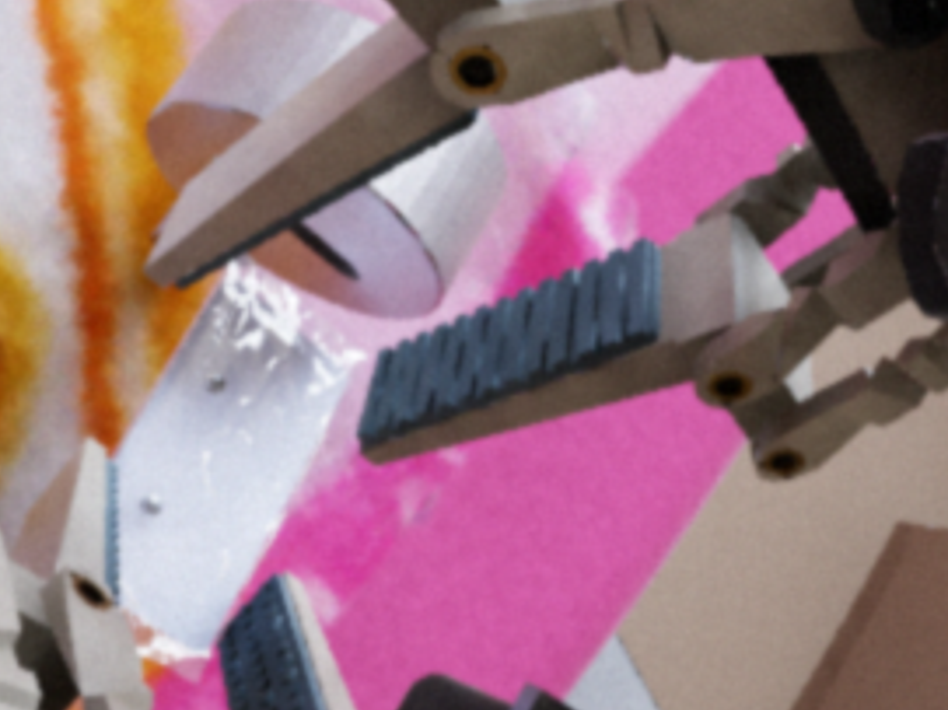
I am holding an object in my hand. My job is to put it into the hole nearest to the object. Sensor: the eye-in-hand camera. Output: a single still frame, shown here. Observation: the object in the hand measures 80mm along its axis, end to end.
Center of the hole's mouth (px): (288,220)
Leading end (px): (305,301)
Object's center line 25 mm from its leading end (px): (250,397)
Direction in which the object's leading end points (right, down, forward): [0.42, -0.81, 0.40]
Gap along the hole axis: 5.9 mm
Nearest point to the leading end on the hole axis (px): (272,244)
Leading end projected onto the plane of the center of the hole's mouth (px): (319,279)
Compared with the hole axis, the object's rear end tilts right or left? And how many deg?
2.0° right
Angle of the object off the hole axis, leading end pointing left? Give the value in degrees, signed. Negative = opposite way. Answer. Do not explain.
2.0
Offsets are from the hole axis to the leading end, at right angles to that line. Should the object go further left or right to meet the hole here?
left
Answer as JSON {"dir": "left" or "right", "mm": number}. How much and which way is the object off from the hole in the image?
{"dir": "right", "mm": 11.9}
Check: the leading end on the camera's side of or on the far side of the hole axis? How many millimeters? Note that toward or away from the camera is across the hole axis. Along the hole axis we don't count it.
19.1 mm to the far side
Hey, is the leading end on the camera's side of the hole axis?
No
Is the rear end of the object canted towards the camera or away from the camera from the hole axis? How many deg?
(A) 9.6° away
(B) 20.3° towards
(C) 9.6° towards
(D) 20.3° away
C
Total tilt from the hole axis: 9.8°
